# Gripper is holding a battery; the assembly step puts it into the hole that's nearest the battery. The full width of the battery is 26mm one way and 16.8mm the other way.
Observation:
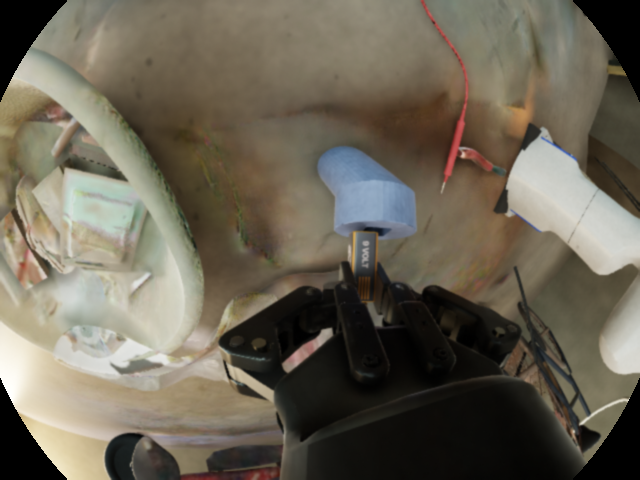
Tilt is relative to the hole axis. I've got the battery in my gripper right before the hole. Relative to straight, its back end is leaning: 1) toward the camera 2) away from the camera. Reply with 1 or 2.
2
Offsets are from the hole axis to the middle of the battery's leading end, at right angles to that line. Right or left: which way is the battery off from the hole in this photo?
It's off to the left.
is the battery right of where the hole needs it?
no
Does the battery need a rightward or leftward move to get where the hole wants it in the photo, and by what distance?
Rightward, 8.8 mm
